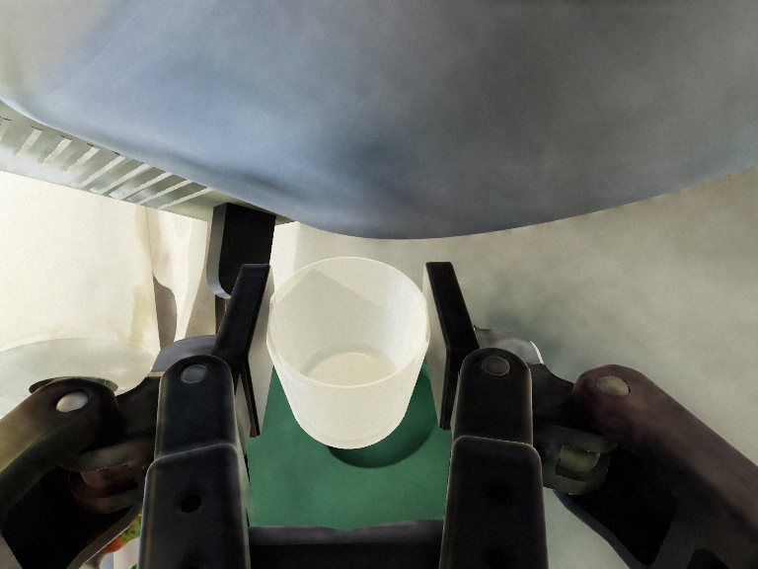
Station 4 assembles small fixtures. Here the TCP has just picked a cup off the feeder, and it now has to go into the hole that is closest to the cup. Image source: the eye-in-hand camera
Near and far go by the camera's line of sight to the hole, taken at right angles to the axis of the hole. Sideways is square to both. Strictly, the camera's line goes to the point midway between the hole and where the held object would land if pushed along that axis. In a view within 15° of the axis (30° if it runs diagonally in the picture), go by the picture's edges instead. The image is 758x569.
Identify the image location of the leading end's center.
[349, 396]
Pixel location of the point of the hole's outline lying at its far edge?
[348, 356]
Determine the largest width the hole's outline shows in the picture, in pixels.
130 px
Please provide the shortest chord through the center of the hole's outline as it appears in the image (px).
116 px
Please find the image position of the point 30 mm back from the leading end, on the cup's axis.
[348, 337]
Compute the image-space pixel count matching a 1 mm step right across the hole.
3.4
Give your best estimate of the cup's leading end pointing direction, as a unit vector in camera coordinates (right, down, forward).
[-0.03, 0.64, 0.77]
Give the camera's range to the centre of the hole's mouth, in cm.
16.5 cm
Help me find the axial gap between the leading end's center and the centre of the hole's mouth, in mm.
7.2 mm
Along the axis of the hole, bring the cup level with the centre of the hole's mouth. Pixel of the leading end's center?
[356, 406]
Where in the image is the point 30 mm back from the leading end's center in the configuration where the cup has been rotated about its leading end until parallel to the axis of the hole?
[318, 342]
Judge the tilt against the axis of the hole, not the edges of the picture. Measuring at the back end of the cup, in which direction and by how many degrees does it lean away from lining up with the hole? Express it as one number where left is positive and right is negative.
-13.9°
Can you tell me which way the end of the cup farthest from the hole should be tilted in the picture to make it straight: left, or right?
Left
